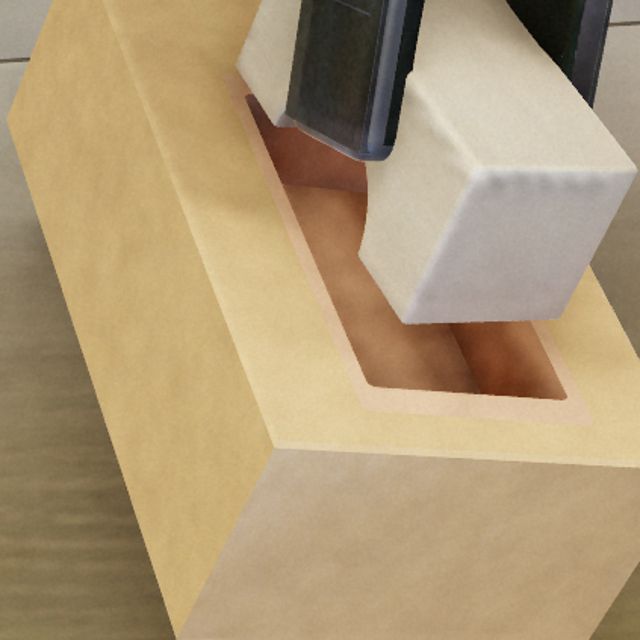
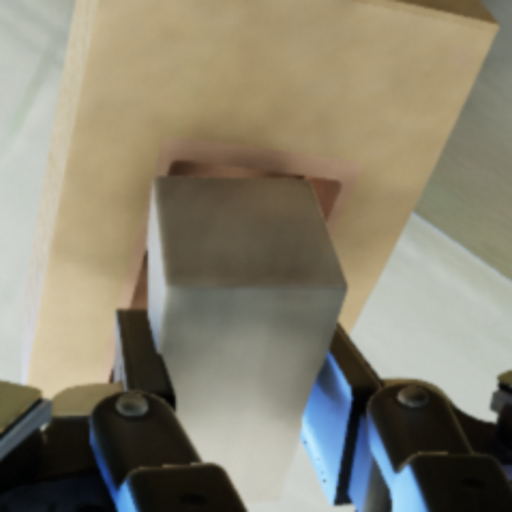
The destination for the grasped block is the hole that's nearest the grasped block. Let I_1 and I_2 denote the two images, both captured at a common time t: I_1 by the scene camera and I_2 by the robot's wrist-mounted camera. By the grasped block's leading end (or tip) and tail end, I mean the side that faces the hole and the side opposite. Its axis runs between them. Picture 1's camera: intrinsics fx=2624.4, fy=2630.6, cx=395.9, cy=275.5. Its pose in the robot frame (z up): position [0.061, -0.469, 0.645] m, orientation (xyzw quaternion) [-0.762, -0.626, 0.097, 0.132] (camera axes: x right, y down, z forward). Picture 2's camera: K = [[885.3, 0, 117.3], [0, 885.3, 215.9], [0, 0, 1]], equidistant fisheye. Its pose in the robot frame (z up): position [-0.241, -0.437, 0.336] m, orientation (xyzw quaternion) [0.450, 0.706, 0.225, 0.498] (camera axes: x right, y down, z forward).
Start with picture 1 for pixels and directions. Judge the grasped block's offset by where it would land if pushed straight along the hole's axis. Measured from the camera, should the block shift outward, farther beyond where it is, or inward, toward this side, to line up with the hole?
Inward

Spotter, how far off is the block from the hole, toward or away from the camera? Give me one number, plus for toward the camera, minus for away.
-2.1 mm

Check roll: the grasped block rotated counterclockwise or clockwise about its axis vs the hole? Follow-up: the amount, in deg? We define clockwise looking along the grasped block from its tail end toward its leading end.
7.5 degrees counterclockwise

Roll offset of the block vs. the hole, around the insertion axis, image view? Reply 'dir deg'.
ccw 7.5

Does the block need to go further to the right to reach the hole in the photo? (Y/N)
Y

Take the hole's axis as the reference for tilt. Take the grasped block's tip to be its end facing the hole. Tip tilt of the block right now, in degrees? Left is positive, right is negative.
-1.7°

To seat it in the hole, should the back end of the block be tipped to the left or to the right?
right

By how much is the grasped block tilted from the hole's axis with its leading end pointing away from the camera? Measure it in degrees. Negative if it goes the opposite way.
-1.2
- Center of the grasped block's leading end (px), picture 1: (392, 190)
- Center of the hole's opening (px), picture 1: (400, 241)
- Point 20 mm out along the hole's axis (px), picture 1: (452, 142)
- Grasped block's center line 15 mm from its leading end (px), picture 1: (428, 113)
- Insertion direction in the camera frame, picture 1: [-0.38, 0.73, 0.57]
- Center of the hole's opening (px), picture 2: (215, 294)
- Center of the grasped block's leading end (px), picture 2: (212, 299)
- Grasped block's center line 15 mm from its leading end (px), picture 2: (222, 354)
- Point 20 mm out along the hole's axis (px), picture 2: (228, 367)
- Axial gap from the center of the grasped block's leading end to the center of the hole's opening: 6.2 mm
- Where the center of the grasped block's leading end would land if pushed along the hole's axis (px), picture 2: (208, 278)
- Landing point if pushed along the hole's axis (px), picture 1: (376, 220)
